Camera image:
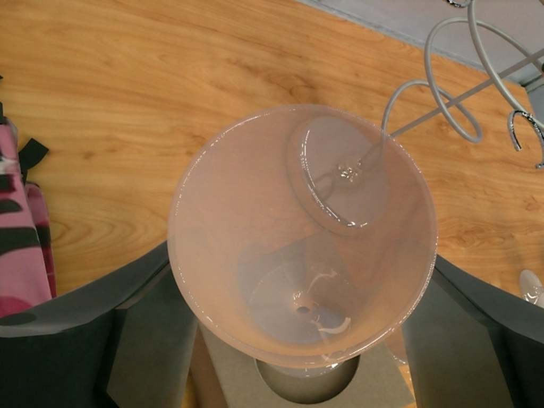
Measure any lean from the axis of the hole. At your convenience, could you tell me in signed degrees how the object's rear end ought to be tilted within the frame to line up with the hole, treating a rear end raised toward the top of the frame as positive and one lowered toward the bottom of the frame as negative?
+5.0°
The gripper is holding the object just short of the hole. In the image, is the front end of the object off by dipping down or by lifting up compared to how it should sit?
up
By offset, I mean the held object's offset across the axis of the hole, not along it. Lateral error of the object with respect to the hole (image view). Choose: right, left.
Left
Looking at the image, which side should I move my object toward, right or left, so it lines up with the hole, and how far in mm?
Right, 1.0 mm
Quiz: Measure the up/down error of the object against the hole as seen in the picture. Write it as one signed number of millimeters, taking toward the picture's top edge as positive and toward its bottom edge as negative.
+13.6 mm
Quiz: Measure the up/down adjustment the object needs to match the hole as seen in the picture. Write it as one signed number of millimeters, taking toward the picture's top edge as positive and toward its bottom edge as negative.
-13.6 mm
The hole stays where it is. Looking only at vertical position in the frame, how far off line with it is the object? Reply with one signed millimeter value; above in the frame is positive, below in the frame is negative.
+13.6 mm
